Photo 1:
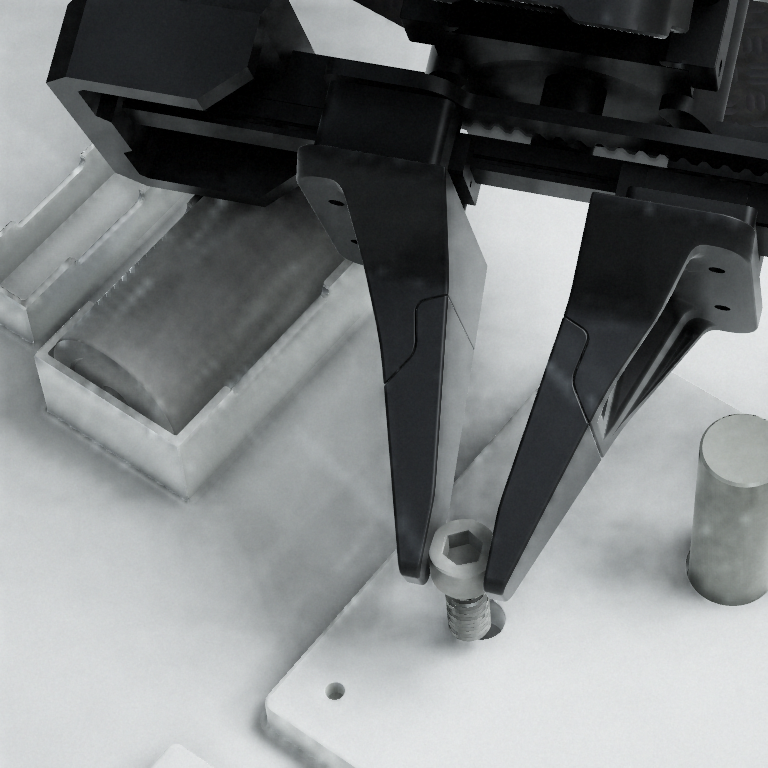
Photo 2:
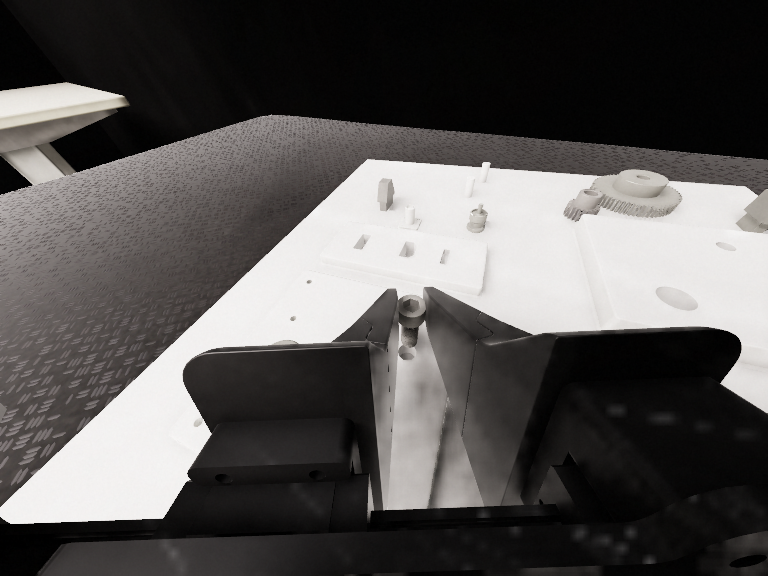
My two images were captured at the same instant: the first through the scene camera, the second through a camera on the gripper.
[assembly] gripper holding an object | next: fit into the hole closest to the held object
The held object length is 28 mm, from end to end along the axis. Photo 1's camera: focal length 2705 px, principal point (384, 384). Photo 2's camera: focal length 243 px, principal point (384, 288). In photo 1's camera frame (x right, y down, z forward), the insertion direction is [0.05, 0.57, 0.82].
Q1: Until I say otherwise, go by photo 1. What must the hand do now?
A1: Move the object 2.4 mm right and 3.5 mm away from the camera. Then push it straight in.

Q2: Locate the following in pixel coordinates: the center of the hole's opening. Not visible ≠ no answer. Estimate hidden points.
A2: (481, 618)

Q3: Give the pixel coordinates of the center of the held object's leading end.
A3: (469, 624)

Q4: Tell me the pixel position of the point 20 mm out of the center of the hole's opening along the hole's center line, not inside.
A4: (480, 565)

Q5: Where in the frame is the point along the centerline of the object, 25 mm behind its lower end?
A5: (463, 556)

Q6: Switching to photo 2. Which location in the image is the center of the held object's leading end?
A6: (409, 340)

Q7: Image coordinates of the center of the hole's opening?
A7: (407, 351)

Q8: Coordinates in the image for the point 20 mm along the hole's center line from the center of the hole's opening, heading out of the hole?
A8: (407, 330)

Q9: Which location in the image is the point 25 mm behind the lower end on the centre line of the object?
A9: (411, 309)

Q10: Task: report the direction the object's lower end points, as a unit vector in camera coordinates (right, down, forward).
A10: [0.04, 0.69, 0.72]

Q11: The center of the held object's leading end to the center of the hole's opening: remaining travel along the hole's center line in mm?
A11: 4.1 mm

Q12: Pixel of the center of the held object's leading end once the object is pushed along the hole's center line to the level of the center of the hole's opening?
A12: (408, 344)

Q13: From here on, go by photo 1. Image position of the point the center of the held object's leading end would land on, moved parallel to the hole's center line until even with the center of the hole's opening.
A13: (470, 634)

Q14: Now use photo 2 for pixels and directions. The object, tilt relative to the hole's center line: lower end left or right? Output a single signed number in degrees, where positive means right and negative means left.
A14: -1
